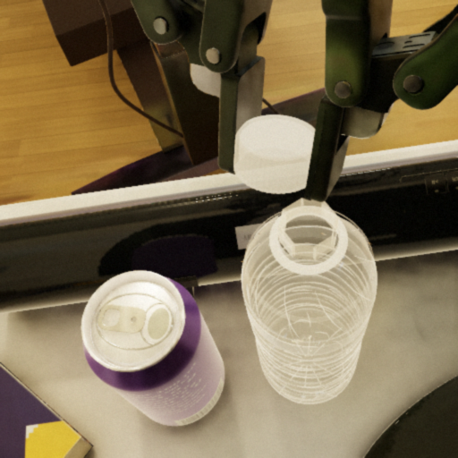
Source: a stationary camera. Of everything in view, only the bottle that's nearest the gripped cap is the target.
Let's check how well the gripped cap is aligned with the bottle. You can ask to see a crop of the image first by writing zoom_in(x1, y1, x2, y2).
zoom_in(150, 90, 380, 320)
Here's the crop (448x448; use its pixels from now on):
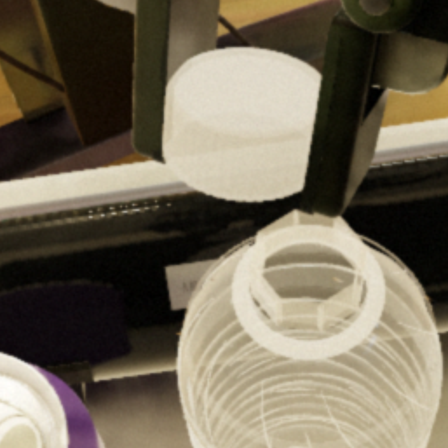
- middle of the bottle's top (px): (308, 258)
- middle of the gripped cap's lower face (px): (243, 151)
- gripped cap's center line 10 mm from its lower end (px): (247, 104)
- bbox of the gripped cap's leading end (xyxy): [161, 106, 324, 202]
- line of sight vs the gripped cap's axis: 55°
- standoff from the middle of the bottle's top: 30.1 mm
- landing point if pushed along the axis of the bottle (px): (250, 239)

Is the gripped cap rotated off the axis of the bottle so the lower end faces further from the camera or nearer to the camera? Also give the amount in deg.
nearer, 18°

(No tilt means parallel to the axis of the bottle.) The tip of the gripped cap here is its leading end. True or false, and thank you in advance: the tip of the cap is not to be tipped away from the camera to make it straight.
False

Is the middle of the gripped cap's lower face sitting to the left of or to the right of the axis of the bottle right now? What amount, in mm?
left, 11.5 mm

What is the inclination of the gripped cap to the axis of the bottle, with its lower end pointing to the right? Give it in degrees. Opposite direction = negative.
-8

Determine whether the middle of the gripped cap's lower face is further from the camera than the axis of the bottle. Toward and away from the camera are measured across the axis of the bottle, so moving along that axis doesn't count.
yes

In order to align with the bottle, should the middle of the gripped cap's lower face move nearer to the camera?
yes
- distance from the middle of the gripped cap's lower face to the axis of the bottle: 12.5 mm
